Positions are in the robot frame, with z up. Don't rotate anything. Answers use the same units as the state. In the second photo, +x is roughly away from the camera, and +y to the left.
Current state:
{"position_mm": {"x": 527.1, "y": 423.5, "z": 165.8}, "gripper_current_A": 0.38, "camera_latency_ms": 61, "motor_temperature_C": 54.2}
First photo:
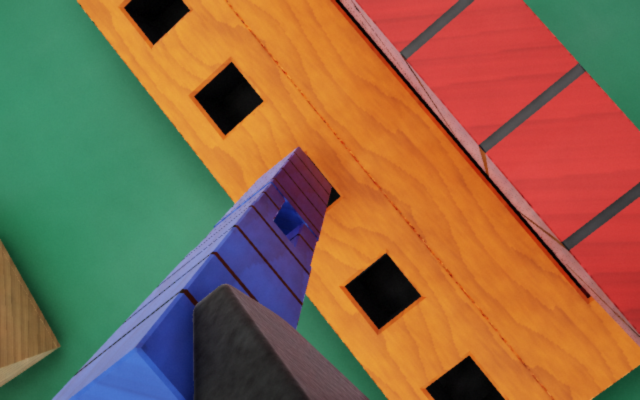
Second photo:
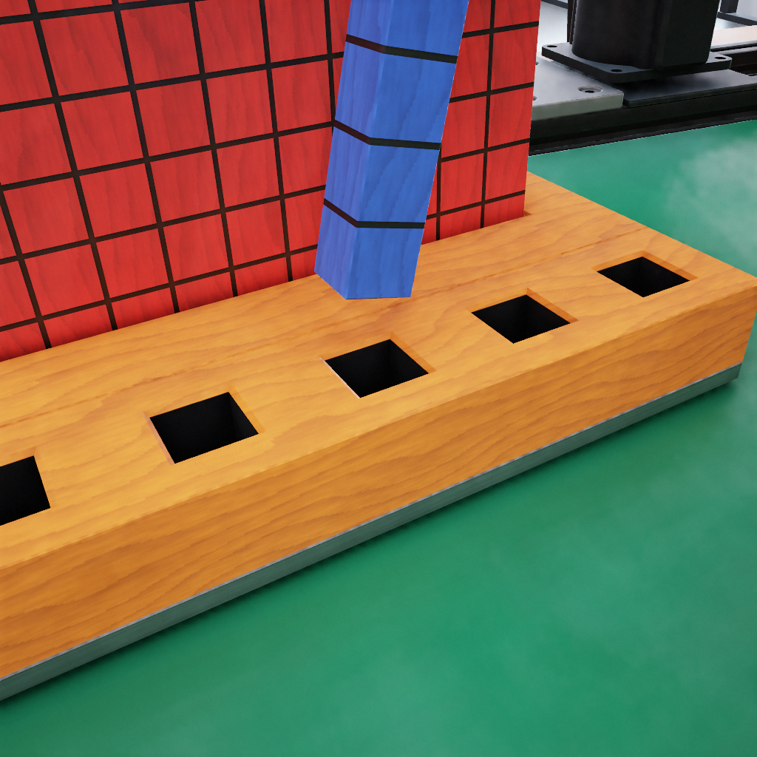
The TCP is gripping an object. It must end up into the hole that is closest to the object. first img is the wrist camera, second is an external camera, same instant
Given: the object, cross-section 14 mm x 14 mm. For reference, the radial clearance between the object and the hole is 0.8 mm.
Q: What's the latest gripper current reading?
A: 0.38 A
